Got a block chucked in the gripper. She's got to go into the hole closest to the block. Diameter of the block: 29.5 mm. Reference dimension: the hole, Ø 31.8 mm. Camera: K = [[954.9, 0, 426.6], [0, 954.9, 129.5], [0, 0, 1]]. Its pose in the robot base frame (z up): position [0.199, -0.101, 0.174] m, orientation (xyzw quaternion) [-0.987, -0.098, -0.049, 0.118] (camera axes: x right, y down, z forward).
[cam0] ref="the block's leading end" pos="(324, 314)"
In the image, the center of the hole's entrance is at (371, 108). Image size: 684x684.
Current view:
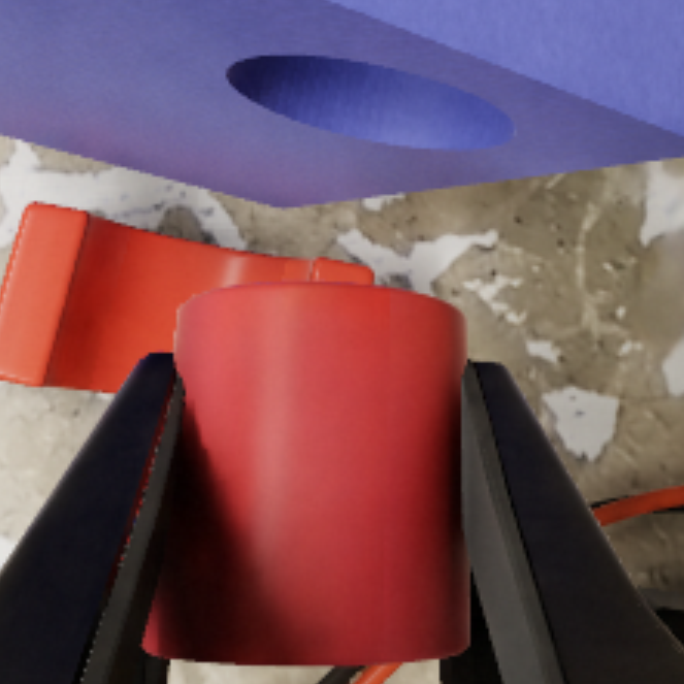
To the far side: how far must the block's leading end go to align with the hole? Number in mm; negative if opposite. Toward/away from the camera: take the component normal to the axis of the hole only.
-0.2
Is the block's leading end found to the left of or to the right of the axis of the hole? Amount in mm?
Left, 0.4 mm
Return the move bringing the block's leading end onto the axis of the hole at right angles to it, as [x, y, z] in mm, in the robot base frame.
[0.4, 0.0, 0.2]
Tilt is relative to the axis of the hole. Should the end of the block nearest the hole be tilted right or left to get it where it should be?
right
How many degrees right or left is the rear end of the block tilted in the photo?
8.7° right.
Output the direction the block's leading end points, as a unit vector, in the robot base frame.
[-0.15, 0.97, -0.17]
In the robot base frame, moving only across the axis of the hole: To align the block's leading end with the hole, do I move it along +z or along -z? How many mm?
+z, 0.2 mm
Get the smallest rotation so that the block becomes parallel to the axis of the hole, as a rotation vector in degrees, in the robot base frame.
[10, 0, -9]
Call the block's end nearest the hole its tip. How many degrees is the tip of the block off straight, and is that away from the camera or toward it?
10.1°, away from the camera
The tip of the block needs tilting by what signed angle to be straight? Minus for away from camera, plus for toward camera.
+10.1°
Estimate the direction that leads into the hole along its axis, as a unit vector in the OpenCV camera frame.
[0.18, -0.95, 0.24]
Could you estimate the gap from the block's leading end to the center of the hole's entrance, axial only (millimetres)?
22.5 mm
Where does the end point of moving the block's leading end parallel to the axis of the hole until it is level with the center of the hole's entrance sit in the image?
(367, 107)
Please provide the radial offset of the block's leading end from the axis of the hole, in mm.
0.5 mm
